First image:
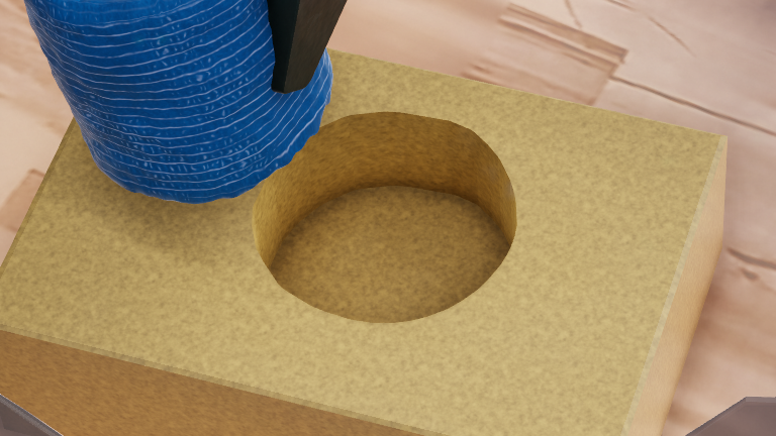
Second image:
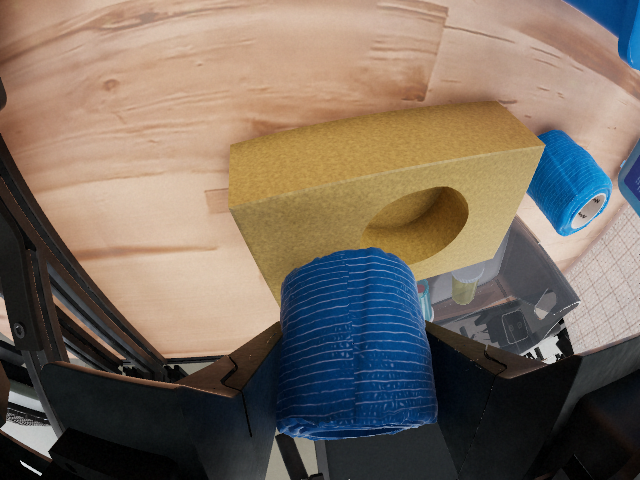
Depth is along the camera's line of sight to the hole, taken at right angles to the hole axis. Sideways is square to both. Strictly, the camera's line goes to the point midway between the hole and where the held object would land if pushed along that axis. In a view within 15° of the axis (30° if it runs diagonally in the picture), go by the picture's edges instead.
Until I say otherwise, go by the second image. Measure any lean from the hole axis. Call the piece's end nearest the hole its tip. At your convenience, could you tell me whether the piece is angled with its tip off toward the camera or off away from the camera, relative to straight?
Away
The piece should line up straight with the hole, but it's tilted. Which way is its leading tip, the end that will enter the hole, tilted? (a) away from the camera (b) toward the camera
a
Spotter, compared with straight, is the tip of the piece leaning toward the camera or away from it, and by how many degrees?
Away from the camera, 5°
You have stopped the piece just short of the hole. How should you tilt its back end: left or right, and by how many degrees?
Right, 9°
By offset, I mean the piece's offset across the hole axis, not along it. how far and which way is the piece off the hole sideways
33.0 mm left
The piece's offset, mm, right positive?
-33.0 mm
